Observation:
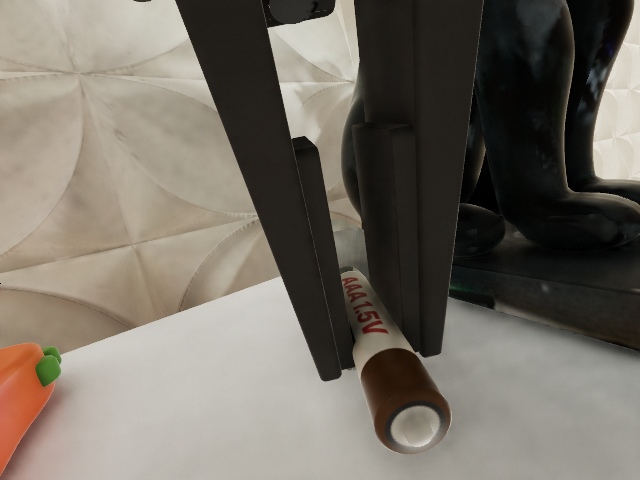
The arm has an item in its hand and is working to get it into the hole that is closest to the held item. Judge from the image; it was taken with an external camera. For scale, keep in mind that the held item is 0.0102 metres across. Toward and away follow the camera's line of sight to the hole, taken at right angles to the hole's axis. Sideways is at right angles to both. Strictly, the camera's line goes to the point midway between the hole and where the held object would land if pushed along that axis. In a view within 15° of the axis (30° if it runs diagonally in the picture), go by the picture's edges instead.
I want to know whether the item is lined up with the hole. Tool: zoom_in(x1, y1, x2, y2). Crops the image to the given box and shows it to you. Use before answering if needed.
zoom_in(260, 220, 410, 370)
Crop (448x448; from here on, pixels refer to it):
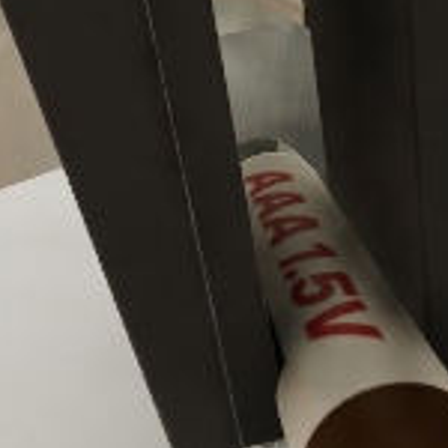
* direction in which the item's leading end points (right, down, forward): [-0.08, -0.24, 0.97]
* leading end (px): (270, 200)
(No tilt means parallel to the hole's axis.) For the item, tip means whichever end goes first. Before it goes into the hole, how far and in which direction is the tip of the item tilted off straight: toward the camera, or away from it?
4° toward the camera
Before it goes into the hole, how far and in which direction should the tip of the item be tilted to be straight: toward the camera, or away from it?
4° away from the camera
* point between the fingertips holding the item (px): (313, 305)
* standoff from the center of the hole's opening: 7.8 mm
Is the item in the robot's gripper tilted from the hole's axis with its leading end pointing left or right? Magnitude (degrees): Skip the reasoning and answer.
2° right
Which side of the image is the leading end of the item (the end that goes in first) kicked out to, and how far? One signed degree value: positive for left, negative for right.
-2°
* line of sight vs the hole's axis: 21°
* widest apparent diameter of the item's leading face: 107 px
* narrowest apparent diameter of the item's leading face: 97 px
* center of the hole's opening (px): (259, 190)
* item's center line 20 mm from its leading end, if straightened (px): (326, 295)
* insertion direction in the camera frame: [-0.08, -0.16, 0.98]
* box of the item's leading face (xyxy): [218, 150, 323, 249]
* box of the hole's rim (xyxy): [206, 138, 312, 241]
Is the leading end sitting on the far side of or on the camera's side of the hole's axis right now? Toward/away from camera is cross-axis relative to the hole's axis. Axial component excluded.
camera's side
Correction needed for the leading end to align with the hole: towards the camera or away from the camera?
away
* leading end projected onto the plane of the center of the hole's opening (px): (256, 175)
